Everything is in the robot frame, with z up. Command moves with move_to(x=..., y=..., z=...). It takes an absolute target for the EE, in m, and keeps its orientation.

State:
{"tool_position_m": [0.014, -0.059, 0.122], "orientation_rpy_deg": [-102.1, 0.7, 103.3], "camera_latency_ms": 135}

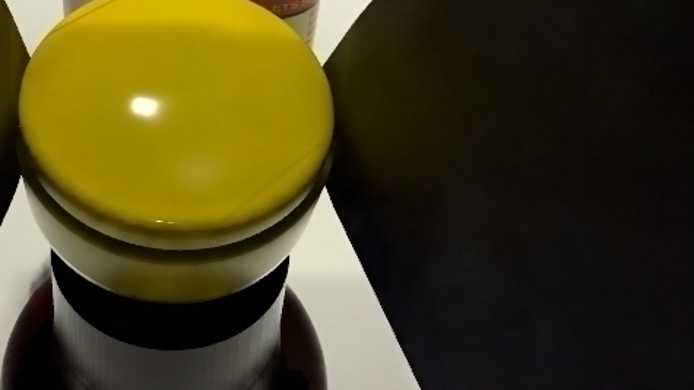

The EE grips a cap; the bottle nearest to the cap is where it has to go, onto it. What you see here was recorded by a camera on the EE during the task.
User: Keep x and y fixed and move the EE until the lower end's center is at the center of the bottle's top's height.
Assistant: move_to(x=0.014, y=-0.059, z=0.112)
